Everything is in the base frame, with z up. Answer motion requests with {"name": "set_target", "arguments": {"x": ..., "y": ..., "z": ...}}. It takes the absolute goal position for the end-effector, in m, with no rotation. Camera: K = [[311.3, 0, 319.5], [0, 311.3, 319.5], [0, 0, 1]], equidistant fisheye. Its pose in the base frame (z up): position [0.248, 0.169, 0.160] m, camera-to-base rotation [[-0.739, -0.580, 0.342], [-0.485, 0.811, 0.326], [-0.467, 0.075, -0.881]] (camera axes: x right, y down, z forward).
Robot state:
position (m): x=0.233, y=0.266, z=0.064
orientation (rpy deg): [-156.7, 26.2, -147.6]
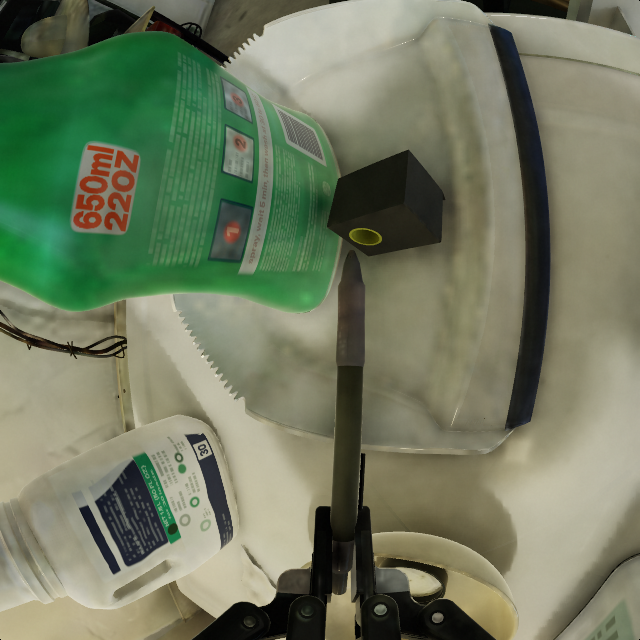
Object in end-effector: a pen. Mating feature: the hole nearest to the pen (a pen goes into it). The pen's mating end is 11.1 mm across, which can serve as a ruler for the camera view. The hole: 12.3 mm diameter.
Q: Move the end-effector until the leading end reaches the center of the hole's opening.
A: {"name": "set_target", "arguments": {"x": 0.233, "y": 0.258, "z": 0.058}}
